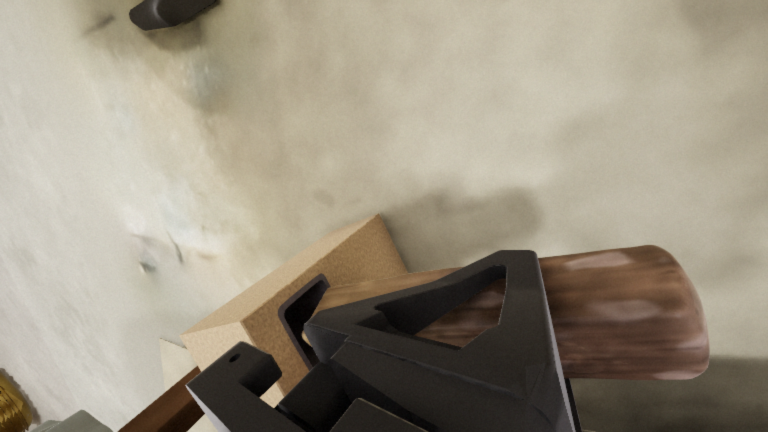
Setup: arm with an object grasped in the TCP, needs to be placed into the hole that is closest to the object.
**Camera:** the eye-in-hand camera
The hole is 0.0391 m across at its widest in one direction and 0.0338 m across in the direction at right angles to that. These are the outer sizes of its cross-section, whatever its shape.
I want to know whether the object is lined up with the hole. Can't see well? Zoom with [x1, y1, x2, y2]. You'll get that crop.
[240, 32, 640, 432]
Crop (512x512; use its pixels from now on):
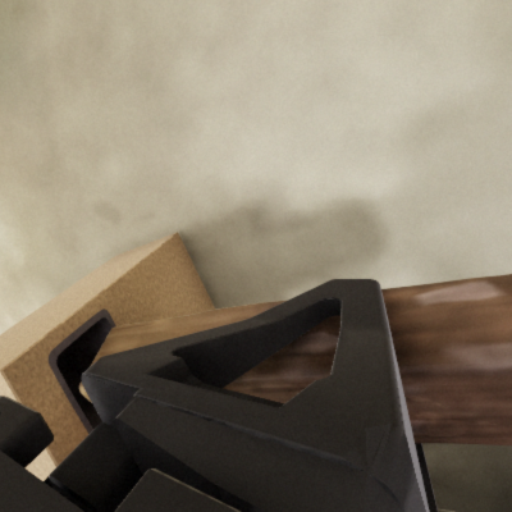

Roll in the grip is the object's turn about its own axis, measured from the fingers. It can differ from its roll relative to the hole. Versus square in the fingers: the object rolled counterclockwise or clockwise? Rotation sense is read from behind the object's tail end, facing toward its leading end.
counterclockwise

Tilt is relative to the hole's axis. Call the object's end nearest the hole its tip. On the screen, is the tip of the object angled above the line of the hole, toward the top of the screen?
Yes

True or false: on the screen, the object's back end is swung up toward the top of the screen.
False

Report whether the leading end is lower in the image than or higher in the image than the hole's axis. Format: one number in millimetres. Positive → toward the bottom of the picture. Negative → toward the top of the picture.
4

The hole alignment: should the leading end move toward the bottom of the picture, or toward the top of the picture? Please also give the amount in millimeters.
4 mm up

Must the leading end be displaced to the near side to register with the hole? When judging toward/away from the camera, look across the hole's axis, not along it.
yes

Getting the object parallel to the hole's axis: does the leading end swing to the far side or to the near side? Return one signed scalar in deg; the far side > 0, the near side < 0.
1

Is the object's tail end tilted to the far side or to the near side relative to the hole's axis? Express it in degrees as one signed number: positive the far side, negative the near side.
1

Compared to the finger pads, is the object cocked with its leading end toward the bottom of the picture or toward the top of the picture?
down

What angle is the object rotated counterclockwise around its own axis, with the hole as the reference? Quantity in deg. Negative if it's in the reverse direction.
18

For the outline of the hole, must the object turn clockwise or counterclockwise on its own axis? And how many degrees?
18° clockwise
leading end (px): (118, 382)
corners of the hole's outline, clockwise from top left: (53, 359), (105, 314), (144, 387), (101, 444)
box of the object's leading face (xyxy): [74, 324, 154, 443]
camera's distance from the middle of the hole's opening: 18.4 cm
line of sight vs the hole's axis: 44°
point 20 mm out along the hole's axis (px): (139, 368)
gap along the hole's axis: 6 mm
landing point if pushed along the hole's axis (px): (107, 384)
